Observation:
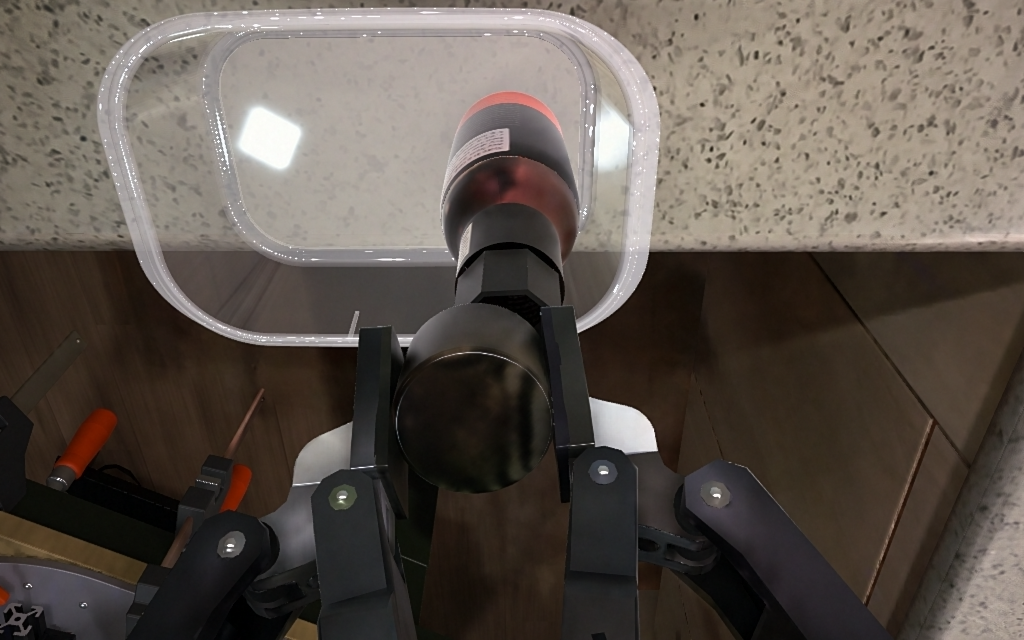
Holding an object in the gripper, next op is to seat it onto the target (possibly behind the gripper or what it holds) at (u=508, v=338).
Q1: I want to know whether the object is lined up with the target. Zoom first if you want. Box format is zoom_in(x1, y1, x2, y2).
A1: zoom_in(300, 190, 590, 480)
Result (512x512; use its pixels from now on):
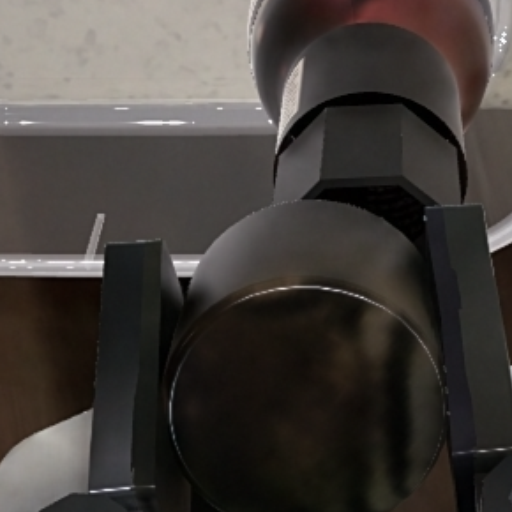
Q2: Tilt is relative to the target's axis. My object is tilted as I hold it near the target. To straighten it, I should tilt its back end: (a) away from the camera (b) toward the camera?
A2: a
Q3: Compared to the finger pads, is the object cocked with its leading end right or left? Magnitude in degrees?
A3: 1.0° right
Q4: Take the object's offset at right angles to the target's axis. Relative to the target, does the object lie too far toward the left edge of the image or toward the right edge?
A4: It lies too far toward the left edge.
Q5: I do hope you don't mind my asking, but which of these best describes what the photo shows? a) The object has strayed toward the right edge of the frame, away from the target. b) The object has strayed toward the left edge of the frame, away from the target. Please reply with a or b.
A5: b
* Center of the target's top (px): (368, 261)
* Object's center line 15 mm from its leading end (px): (309, 373)
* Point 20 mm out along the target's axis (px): (365, 347)
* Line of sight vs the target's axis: 33.0°
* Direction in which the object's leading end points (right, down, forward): [-0.02, -0.37, 0.93]
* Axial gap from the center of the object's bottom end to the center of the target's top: 1.25 cm
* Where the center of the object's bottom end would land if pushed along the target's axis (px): (317, 268)
